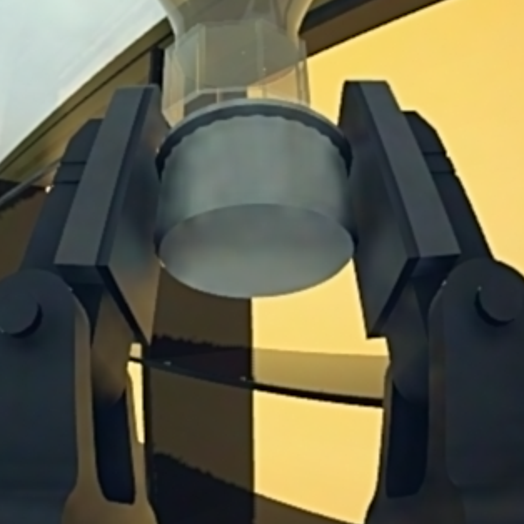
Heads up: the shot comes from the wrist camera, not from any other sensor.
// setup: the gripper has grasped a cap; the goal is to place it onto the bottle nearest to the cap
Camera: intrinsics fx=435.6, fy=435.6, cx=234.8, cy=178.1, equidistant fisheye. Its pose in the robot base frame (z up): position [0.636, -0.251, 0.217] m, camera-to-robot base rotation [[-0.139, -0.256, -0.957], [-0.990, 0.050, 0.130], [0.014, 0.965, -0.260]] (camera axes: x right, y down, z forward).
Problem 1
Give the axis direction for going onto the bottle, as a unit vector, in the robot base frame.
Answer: [0.00, 0.00, -1.00]
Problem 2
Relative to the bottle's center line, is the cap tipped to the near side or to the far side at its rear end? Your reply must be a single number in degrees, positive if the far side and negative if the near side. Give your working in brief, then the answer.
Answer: If it were straight, the cap would be seen about 74° from end-on
It's seen about 50° from end-on
Its rear end leans 74 - 50 = 24° to the near side, so its leading end points to the far side
Answer: -24
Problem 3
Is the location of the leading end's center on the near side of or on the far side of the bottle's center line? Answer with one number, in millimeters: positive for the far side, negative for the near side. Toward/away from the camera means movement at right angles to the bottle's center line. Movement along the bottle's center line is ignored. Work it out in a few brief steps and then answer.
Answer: Leading end at (254, 173), bottle at (238, 119)
Gap along the axis ≈ 9.9 mm
Pushed straight on, it lands at (252, 118)
Its miss has a component of 0.4 px to the near side
Scale that way ≈ 2.24 px/mm
Offset = 0.4 / 2.24 = 0.2 mm
Answer: -0.2
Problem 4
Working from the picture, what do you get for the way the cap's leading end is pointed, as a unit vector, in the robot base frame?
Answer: [-0.40, 0.04, -0.91]
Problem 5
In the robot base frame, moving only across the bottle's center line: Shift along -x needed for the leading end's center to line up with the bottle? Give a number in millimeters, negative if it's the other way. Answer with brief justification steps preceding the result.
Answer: Move right ≈ -2.5 mm, along [-0.11, -0.99, 0.00]
Move to the far side ≈ 0.2 mm, along [-0.99, 0.11, 0.00]
x: -2.5 × -0.11 + 0.2 × -0.99 = 0.1 mm
Answer: -0.1
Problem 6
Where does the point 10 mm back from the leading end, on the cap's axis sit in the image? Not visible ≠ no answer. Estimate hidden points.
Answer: (255, 224)
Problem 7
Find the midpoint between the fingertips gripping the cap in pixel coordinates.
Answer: (253, 146)
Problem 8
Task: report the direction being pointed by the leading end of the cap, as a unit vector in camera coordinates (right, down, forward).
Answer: [0.00, -0.78, 0.63]
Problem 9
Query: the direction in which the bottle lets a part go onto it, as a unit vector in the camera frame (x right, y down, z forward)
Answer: [-0.01, -0.97, 0.26]
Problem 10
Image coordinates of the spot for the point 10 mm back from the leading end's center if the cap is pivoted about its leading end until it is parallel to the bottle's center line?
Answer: (255, 233)
